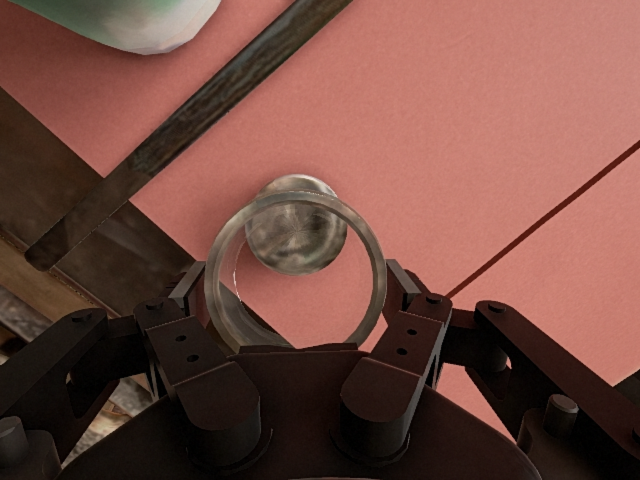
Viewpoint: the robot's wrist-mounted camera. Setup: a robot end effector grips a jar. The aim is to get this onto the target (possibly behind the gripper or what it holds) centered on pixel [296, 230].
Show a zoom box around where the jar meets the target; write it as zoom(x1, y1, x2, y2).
zoom(160, 150, 430, 420)
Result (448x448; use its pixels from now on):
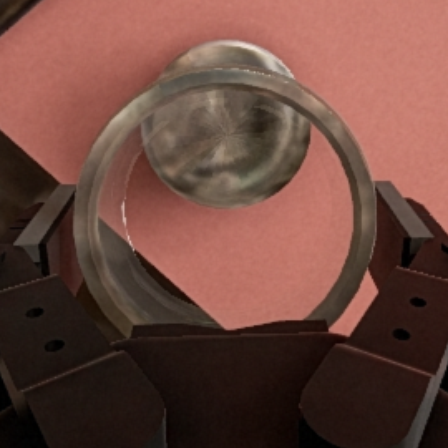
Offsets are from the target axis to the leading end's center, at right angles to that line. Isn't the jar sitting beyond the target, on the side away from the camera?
Yes
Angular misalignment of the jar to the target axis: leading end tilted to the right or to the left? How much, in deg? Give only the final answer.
1° right
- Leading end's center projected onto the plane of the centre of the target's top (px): (230, 161)
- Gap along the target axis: 45.8 mm
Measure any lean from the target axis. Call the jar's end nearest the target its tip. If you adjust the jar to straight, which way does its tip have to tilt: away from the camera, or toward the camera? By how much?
Toward the camera, 21 degrees
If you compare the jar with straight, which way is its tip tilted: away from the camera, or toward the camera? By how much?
Away from the camera, 21 degrees
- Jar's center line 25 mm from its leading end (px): (228, 209)
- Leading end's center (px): (229, 206)
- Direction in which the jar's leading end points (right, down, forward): [-0.06, 0.06, 1.00]
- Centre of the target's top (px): (226, 134)
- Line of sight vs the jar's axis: 2°
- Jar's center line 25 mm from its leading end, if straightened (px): (228, 241)
